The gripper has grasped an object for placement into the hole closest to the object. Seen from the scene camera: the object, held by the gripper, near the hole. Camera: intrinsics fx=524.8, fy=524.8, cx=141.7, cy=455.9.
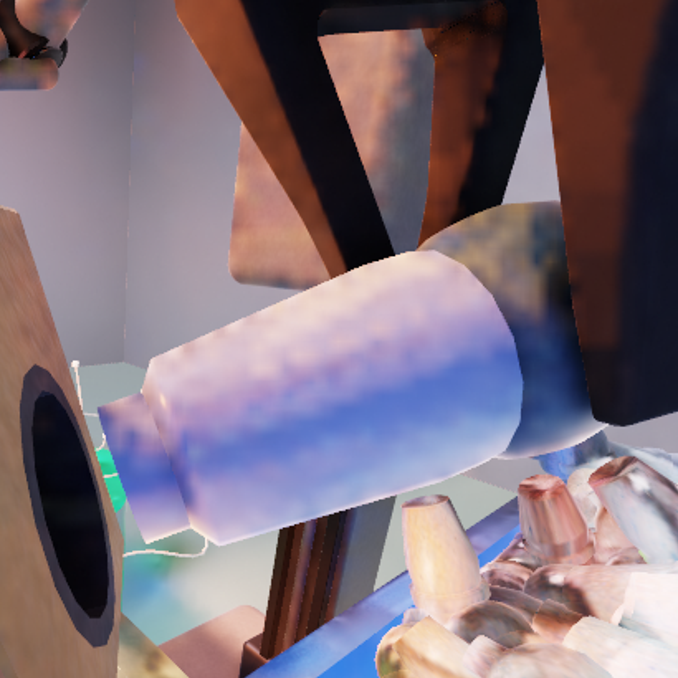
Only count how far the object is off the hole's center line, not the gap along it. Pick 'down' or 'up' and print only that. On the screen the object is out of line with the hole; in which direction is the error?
up
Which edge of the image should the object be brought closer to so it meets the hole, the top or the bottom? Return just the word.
bottom
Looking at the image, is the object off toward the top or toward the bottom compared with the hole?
It's off toward the top of the image.
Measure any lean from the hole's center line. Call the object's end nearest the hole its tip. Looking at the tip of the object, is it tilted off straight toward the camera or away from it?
Toward
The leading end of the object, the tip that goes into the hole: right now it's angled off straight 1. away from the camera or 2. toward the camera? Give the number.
2
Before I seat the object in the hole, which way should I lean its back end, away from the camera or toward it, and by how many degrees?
Toward the camera, by 5 degrees.
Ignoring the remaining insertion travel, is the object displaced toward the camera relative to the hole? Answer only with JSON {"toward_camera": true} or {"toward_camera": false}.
{"toward_camera": false}
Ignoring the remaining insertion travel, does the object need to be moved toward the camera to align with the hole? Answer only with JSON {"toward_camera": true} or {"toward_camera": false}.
{"toward_camera": true}
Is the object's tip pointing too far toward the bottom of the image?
Yes
